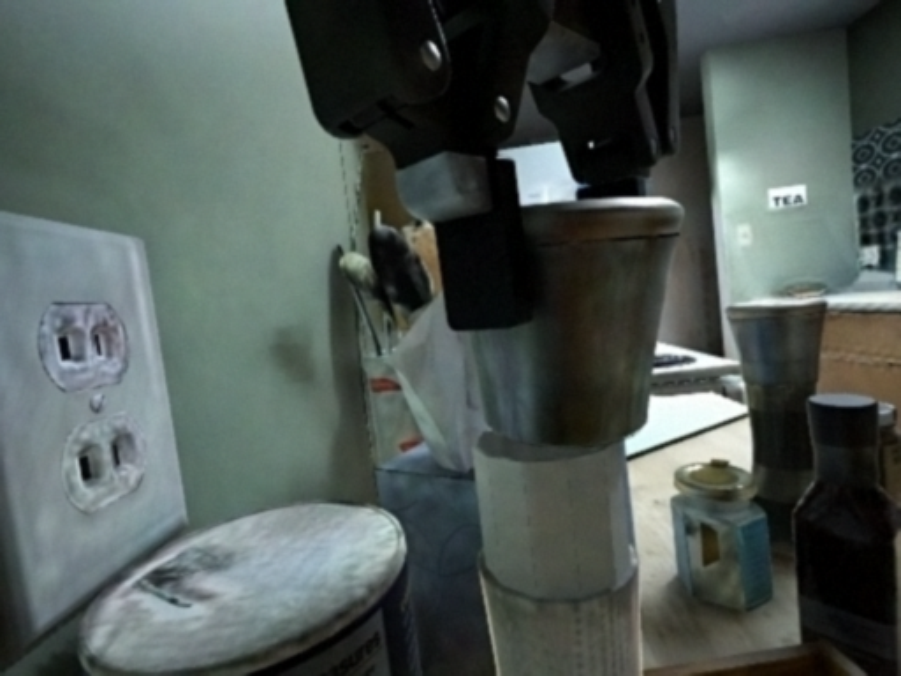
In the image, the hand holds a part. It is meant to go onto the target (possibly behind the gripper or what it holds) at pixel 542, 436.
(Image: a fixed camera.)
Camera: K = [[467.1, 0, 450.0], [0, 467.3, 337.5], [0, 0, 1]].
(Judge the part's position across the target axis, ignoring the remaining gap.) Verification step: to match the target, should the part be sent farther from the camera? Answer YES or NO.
NO

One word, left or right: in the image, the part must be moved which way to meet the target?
left

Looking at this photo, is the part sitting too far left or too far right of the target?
It's sitting too far right.

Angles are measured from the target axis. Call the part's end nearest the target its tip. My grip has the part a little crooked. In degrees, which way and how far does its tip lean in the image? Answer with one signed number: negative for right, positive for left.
3.7°

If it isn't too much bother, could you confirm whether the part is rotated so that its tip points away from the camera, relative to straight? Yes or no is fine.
Yes
